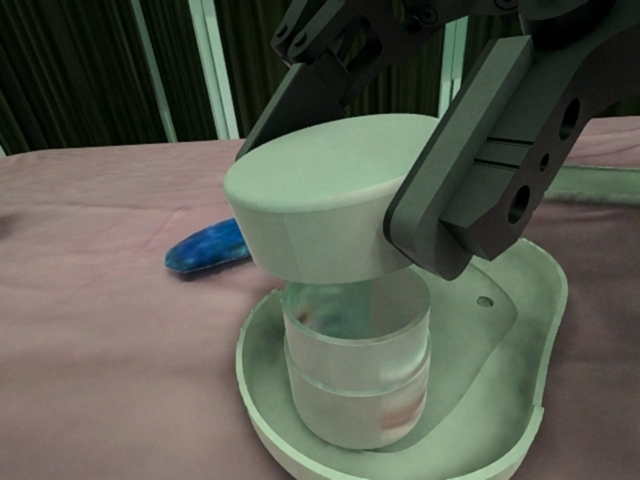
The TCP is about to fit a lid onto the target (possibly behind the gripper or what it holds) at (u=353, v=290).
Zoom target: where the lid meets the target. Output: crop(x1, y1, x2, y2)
crop(210, 130, 530, 450)
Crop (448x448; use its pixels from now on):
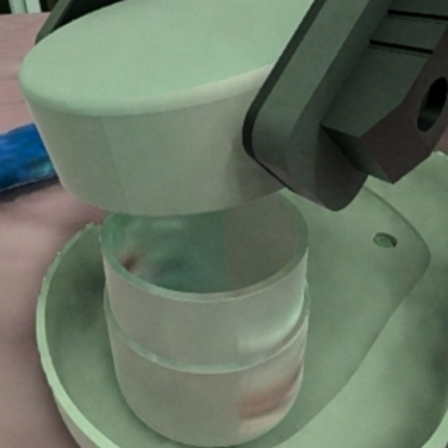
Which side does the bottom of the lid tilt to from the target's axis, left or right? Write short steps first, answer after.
Bottom at (192, 120)
10 mm back along its center line: (182, 72)
If it were straight, that would be at (189, 70)
The difference has a component of 6.7 px left
At about 5.52 px/mm, that's 6.7 / 5.52 = 1.2 mm
Its top leans asin(1.2 / 10) = 7° that way, so its bottom points right
Answer: Right
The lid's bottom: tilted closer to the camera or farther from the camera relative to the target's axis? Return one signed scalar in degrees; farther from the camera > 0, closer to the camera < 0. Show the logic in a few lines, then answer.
If it were straight, the lid would be seen about 66° from end-on
It's seen about 61° from end-on
Its top leans 66 - 61 = 5° closer to the camera, so its bottom points farther from the camera
Answer: 5
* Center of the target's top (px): (201, 224)
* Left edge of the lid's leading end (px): (56, 142)
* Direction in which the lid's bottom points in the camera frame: [0.21, 0.82, 0.53]
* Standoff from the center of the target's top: 25.9 mm
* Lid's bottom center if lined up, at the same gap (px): (197, 116)
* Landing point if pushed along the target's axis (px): (197, 229)
